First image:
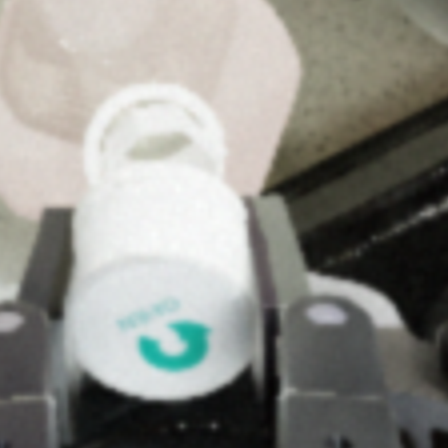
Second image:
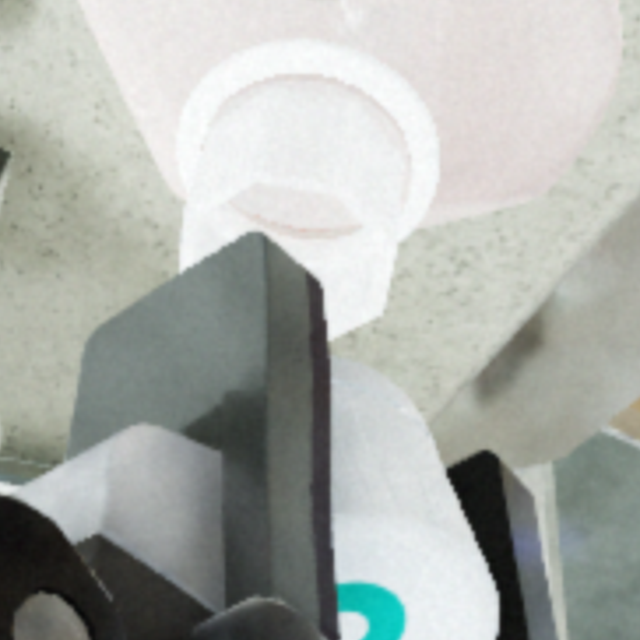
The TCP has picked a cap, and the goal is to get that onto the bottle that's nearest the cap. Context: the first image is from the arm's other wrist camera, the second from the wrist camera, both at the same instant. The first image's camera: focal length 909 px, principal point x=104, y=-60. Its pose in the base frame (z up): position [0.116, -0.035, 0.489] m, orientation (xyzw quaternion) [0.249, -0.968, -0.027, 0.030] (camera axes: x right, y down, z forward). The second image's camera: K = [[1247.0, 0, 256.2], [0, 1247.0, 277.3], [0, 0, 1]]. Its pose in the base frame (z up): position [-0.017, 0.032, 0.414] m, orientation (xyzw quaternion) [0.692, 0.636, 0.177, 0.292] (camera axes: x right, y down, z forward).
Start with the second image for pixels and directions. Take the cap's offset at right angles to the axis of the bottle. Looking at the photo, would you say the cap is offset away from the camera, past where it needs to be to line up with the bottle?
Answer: Yes
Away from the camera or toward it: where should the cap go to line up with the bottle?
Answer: Toward it
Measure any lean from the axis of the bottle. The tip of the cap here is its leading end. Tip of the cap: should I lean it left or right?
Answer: Right.
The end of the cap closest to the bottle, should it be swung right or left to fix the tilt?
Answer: It should be swung right.
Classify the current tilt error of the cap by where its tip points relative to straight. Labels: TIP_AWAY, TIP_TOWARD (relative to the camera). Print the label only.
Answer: TIP_AWAY
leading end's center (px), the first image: x=161, y=234
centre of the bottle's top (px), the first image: x=165, y=182
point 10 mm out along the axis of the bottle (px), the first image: x=171, y=199
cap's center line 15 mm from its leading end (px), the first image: x=163, y=298
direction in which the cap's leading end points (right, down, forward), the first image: [0.03, -0.37, 0.93]
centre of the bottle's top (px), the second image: x=284, y=264
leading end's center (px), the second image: x=270, y=486
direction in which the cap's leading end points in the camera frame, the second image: [-0.17, -0.52, 0.83]
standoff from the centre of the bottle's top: 29.0 mm
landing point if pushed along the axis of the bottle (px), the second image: x=301, y=291
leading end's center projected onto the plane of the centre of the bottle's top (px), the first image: x=146, y=179
